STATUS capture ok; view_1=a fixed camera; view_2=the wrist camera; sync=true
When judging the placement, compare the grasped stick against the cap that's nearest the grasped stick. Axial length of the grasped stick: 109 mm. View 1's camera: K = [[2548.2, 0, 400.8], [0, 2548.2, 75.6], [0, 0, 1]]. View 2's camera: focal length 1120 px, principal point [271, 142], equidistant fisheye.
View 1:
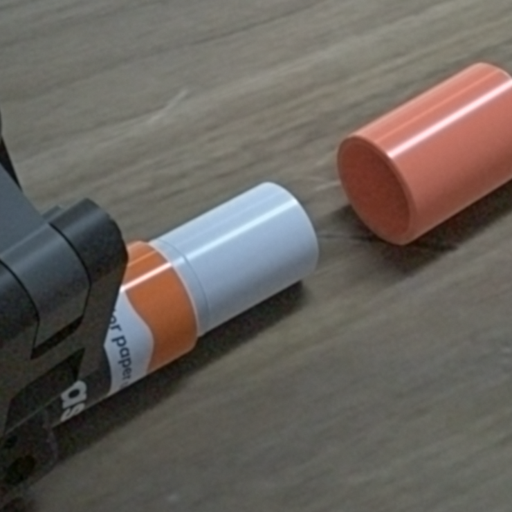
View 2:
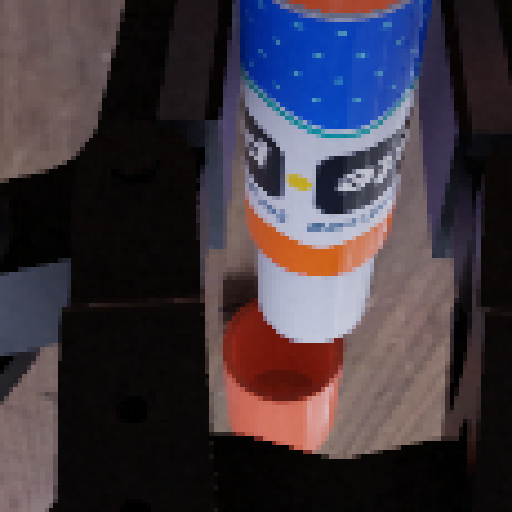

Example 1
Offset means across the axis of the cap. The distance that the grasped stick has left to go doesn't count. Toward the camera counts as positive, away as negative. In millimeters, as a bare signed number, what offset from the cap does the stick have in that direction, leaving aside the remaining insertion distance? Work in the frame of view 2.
-2
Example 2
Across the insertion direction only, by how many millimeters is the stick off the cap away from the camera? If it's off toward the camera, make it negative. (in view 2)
+2 mm
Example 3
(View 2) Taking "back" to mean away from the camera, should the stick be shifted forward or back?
forward
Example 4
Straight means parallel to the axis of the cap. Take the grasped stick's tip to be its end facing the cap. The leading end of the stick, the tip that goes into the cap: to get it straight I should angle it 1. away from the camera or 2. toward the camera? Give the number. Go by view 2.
2
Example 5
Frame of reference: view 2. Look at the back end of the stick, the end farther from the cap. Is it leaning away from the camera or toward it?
Toward it
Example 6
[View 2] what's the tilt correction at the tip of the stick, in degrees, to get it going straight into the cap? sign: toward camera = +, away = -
+3°
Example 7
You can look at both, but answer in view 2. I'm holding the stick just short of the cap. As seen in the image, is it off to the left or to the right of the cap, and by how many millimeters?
To the right, 5 mm
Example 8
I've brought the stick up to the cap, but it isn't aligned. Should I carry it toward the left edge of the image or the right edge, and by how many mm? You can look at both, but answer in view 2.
The left edge, 5 mm
